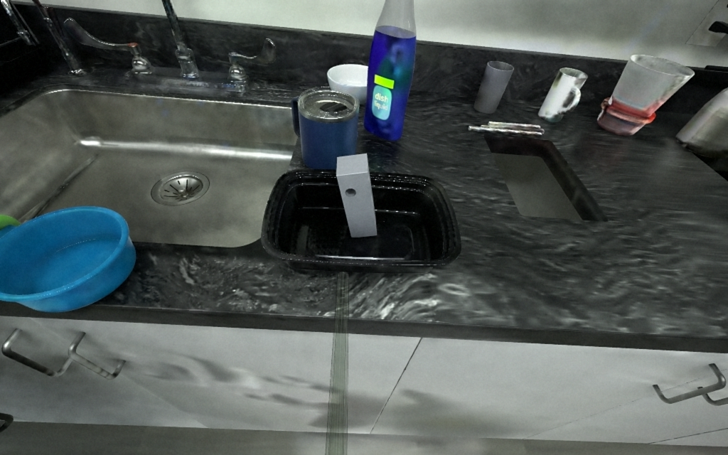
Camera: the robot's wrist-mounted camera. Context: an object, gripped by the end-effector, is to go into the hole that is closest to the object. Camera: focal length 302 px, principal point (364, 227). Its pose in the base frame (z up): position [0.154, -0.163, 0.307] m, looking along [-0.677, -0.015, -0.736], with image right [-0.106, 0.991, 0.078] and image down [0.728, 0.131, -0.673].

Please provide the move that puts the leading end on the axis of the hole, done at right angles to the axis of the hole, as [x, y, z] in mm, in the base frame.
[-0.9, 6.5, -2.1]
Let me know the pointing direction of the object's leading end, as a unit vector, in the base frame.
[-0.94, -0.11, -0.33]
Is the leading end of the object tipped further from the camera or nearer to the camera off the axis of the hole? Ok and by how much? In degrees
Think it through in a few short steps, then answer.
If it were straight, the object would be seen about 57° from end-on
It's seen about 37° from end-on
Its tail end leans 57 - 37 = 20° nearer to the camera, so its leading end points further from the camera
So: further, 20°
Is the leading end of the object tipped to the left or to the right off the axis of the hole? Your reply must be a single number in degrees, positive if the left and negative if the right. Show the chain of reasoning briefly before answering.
Leading end at (343, 276)
50 mm back along its center line: (341, 318)
If it were straight, that would be at (342, 332)
The difference has a component of 0.5 px to the left
At about 1.35 px/mm, that's 0.5 / 1.35 = 0.4 mm
Its tail end leans asin(0.4 / 50) = 0° that way
So: 0
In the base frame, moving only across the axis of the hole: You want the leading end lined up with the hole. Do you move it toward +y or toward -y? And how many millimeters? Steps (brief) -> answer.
Move to the right ≈ 6.5 mm, along [-0.14, 0.99, 0.03]
Move further from the camera ≈ 2.3 mm, along [0.00, 0.03, -1.00]
y: 6.5 × 0.99 + 2.3 × 0.03 = 6.5 mm
So: +y, 6.5 mm
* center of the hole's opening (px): (350, 192)
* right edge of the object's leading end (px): (349, 276)
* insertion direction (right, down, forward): [-0.03, -0.74, 0.67]
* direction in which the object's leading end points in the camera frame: [-0.04, -0.47, 0.88]
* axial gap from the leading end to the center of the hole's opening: 113.1 mm
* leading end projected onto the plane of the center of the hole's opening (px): (344, 191)
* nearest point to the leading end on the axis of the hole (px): (350, 277)
